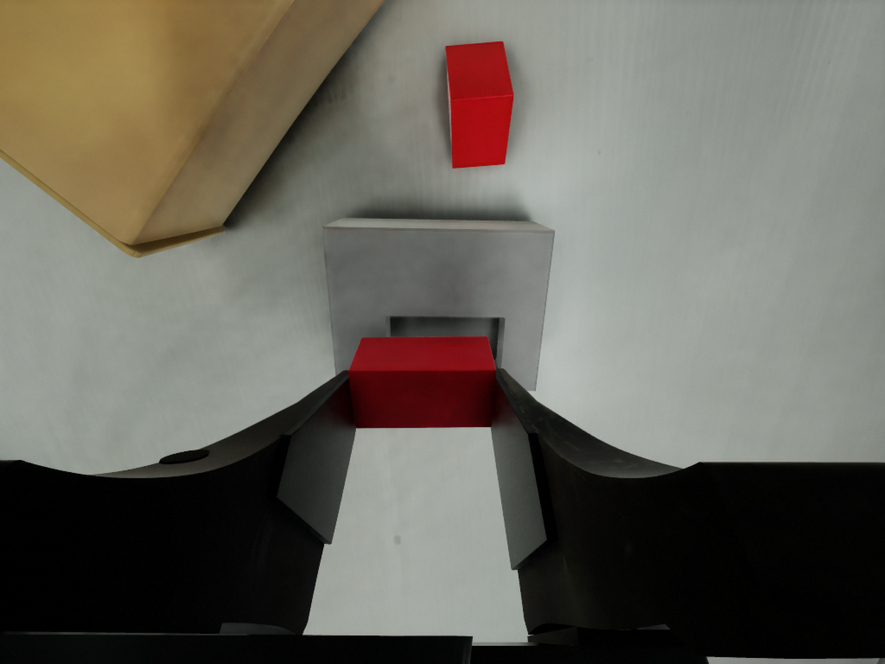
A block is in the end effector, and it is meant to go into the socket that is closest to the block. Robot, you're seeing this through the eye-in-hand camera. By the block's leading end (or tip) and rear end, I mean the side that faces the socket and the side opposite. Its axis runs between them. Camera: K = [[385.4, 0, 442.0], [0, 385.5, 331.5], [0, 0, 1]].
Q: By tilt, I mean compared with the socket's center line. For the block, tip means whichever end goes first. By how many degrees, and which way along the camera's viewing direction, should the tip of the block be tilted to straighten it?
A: 5° away from the camera

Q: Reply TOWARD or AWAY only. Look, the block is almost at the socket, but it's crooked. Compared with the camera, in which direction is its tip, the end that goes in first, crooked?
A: TOWARD

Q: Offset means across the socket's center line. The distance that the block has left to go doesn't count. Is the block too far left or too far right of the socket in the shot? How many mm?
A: Left, 8.3 mm

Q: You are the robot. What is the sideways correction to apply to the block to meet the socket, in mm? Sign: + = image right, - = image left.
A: +8.3 mm

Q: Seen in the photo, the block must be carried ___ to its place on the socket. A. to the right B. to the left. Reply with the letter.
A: A
